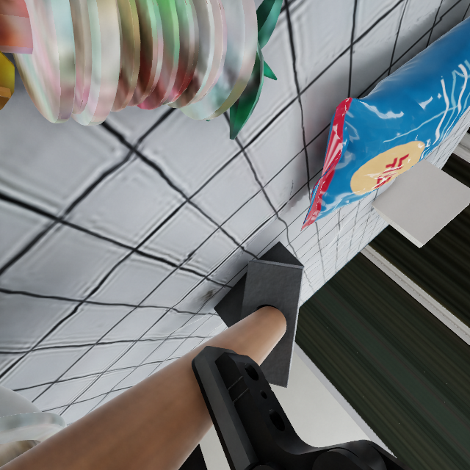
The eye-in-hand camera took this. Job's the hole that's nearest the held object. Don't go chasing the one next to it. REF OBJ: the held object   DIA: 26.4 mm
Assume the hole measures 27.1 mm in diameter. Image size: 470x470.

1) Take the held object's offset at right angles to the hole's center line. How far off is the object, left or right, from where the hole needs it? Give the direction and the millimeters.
2.7 mm right
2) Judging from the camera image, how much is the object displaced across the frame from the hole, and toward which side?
2.7 mm toward the right
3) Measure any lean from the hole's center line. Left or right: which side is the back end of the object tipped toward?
Left
